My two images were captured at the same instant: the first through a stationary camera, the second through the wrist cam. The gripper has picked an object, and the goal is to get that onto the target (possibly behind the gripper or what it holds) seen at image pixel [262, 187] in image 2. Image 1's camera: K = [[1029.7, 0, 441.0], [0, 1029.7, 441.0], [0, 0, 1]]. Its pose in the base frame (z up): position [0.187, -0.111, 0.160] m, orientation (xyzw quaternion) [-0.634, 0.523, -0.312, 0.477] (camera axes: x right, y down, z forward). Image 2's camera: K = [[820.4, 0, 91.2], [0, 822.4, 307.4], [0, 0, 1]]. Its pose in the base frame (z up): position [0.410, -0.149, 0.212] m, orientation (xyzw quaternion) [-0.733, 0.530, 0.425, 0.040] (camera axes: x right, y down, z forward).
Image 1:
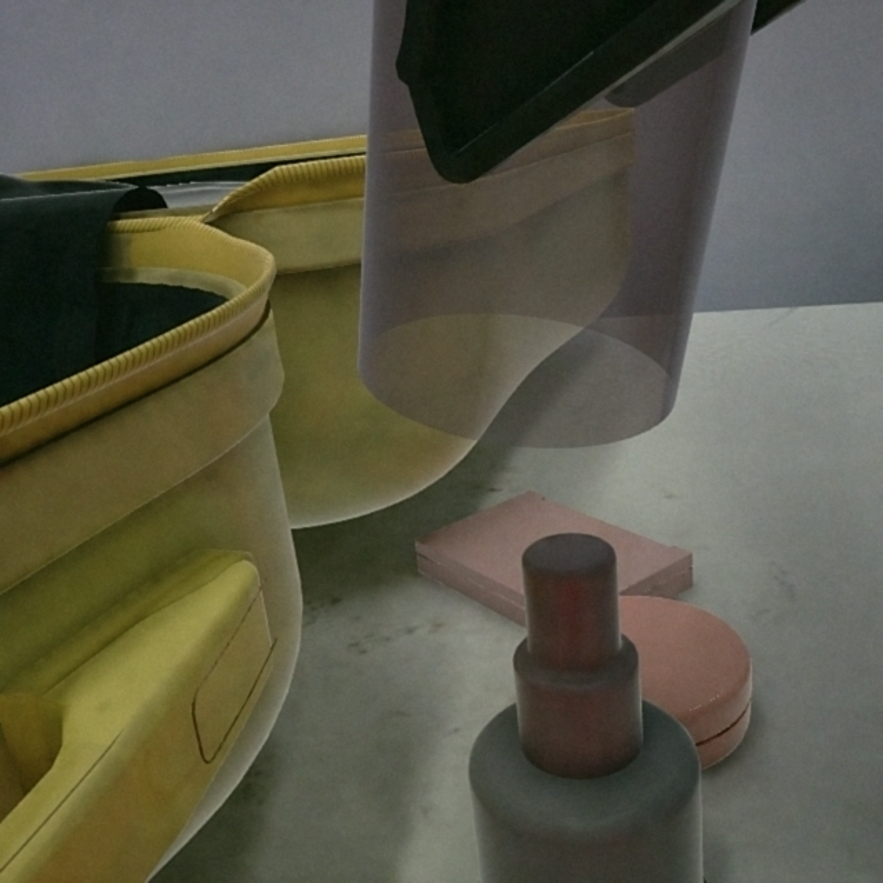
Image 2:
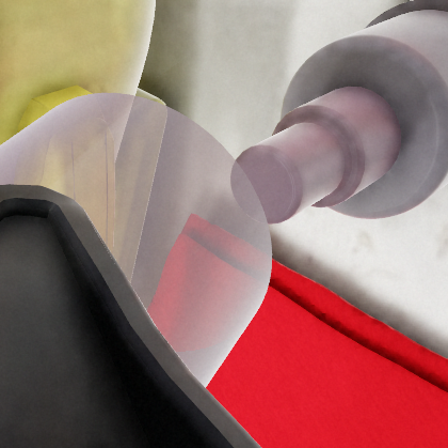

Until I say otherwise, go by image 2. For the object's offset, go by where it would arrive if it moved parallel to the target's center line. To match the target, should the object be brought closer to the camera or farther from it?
Closer
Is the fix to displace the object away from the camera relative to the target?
No
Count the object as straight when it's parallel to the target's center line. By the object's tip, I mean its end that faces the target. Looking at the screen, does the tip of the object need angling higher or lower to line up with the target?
Lower
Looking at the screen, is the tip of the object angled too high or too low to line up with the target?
Too high
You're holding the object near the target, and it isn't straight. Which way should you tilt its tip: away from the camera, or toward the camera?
toward
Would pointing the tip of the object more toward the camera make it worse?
No
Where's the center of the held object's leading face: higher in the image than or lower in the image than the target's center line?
higher
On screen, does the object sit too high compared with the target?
Yes
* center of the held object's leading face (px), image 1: x=516, y=372
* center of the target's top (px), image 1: x=568, y=550
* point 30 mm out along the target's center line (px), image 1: x=556, y=379
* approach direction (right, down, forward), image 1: [0.10, 0.93, 0.35]
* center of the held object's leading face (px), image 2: x=133, y=232
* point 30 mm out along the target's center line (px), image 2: x=168, y=239
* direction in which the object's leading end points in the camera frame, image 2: [0.50, -0.54, 0.68]
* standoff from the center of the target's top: 31.6 mm
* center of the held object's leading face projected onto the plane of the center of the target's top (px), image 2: x=234, y=179
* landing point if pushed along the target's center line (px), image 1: x=530, y=551
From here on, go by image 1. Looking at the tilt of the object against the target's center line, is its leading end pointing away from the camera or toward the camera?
away
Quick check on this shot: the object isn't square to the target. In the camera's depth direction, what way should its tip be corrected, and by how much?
Toward the camera, 7°
